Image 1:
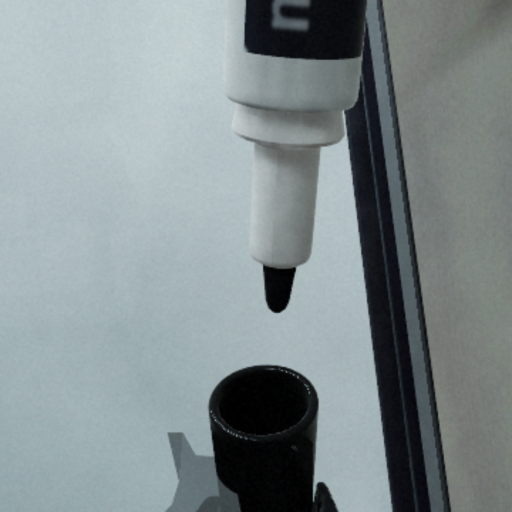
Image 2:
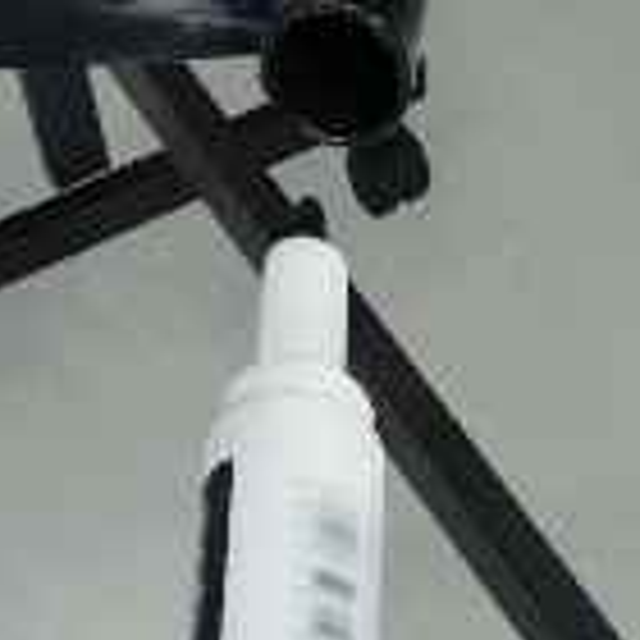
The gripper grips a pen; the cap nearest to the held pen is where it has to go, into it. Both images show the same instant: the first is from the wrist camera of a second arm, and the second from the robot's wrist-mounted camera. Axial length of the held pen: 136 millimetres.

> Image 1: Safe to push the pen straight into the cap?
No. Swing the pen's back end 4.0 degrees to the left and 8.6 degrees toward the viewer, pivoting on its leading end. Move the pen 1.8 mm to the left. Then guide it straight in.
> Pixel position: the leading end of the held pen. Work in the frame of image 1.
x=276, y=311
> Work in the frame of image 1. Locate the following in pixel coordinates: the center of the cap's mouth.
x=263, y=399
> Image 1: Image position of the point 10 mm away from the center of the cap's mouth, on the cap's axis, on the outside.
x=262, y=338
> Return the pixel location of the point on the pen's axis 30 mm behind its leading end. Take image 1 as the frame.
x=292, y=66
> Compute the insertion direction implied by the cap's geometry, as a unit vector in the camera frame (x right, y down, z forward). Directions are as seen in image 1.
[-0.02, 0.88, 0.47]
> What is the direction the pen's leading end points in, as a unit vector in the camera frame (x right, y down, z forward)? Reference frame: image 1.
[-0.08, 0.94, 0.32]
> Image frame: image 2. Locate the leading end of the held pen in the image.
x=310, y=199
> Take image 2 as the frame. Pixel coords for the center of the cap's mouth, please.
x=334, y=78
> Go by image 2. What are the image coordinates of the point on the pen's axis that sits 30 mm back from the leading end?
x=293, y=483
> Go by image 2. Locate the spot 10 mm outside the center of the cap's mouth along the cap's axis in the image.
x=315, y=152
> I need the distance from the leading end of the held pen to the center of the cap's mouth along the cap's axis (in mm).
13.6 mm
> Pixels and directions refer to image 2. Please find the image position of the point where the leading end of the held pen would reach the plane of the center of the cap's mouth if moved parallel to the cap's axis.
x=336, y=97
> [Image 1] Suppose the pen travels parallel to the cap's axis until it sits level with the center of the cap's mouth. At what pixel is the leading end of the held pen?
x=277, y=396
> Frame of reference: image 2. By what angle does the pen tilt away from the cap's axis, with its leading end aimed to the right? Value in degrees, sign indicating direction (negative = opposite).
-8.8
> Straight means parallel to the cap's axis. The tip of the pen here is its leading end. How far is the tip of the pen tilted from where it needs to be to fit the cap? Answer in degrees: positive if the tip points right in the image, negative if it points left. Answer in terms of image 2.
-8.8°
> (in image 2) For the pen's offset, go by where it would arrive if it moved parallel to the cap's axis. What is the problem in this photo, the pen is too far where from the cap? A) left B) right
B
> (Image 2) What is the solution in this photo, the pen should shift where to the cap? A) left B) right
A
